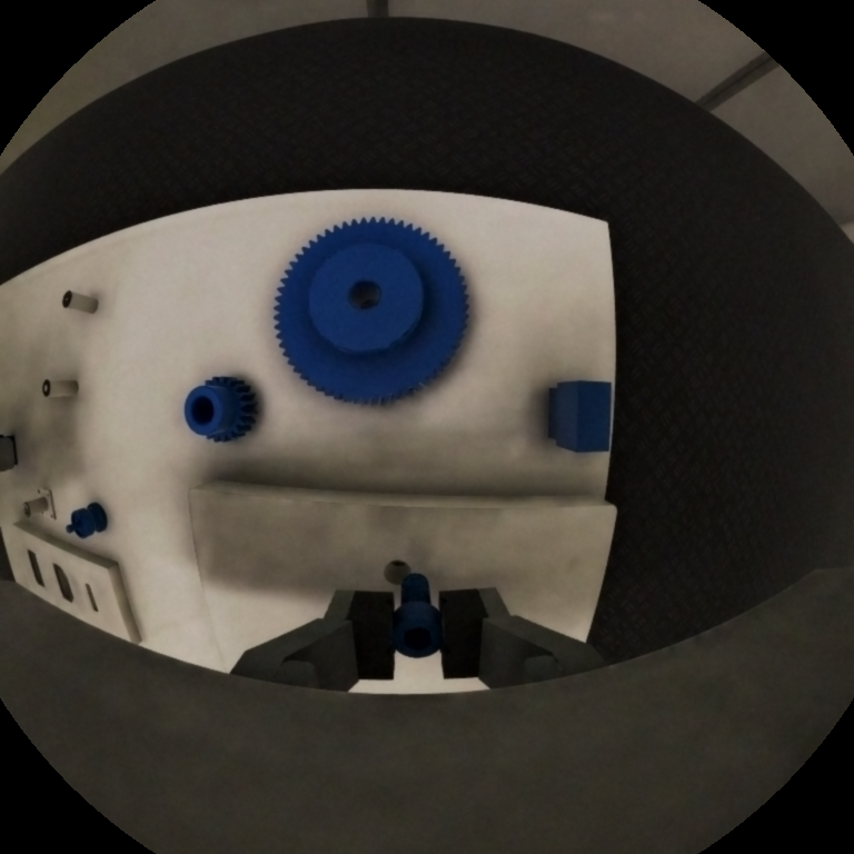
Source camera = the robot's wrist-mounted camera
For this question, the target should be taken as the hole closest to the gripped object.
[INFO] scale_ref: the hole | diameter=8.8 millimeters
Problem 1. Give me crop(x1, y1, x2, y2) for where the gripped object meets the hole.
crop(350, 550, 470, 670)
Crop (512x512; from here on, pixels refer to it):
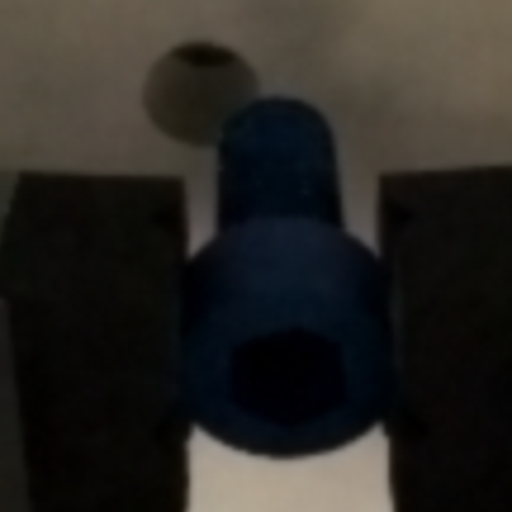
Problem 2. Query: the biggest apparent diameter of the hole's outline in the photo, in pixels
117 px
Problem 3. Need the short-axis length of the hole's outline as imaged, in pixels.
99 px
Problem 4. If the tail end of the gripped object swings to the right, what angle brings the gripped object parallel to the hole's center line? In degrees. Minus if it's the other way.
0
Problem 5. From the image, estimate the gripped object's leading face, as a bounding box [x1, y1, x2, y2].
[217, 92, 334, 191]
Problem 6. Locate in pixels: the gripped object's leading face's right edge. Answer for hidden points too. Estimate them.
(334, 143)
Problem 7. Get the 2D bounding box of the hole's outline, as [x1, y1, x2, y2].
[143, 45, 260, 145]
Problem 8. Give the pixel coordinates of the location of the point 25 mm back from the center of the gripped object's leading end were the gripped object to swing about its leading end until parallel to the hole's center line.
(285, 356)
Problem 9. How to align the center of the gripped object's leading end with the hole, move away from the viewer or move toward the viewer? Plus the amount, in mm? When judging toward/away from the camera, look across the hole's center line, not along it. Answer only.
Away, 0.7 mm
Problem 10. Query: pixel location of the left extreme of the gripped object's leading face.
(217, 142)
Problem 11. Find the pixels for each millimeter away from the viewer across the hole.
11.2
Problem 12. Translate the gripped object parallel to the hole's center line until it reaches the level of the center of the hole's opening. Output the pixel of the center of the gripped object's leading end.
(273, 89)
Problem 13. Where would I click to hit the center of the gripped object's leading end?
(275, 142)
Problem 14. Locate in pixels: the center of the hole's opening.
(202, 96)
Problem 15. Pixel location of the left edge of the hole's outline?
(143, 94)
